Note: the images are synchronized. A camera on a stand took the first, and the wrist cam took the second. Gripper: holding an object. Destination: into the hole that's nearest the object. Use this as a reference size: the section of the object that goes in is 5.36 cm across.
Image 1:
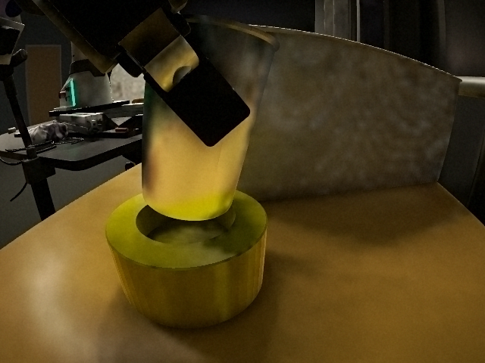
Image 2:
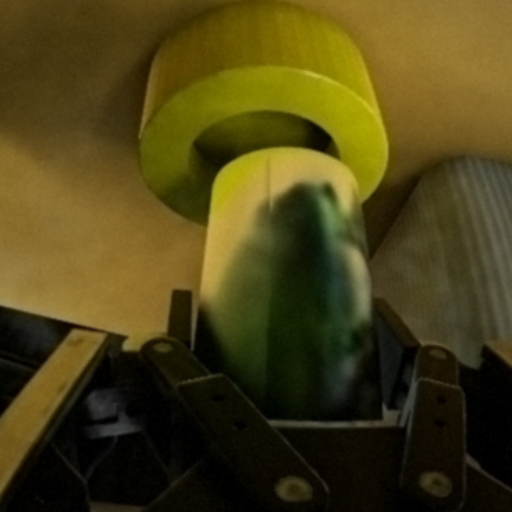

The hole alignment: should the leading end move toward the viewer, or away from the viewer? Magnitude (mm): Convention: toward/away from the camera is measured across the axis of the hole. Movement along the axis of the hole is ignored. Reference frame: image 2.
Toward, 3 mm

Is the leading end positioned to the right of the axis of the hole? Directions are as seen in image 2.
Yes

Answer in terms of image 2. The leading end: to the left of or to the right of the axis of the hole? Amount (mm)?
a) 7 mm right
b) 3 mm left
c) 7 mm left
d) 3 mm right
a

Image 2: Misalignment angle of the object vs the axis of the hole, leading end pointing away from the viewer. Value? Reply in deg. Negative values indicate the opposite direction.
-10.1

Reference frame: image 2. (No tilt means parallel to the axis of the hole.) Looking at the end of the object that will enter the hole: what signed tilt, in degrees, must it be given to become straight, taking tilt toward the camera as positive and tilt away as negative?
-10.1°

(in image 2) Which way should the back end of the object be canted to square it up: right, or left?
It should be canted right.

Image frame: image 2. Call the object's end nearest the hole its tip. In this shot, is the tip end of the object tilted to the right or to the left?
It's tilted to the right.

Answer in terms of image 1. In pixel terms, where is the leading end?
[186, 200]

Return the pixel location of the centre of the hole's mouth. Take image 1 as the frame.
[185, 214]

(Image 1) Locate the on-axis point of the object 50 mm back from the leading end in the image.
[198, 113]

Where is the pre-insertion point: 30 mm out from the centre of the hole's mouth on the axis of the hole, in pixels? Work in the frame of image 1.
[181, 162]

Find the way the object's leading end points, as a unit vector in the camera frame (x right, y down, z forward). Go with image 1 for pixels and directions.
[-0.19, 0.92, 0.33]

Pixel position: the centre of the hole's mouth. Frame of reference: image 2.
[263, 167]

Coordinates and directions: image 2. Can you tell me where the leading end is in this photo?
[285, 181]

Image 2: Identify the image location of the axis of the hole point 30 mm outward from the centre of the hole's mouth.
[266, 237]

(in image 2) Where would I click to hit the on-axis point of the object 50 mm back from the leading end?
[286, 318]

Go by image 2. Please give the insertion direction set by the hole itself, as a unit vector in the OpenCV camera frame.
[0.08, -0.91, 0.42]

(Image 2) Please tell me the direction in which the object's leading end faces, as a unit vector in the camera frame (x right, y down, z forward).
[0.07, -0.97, 0.25]

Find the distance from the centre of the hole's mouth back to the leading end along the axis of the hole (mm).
5 mm

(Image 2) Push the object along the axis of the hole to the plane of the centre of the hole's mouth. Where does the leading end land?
[284, 171]

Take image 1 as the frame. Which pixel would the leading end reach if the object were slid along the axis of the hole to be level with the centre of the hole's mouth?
[187, 207]
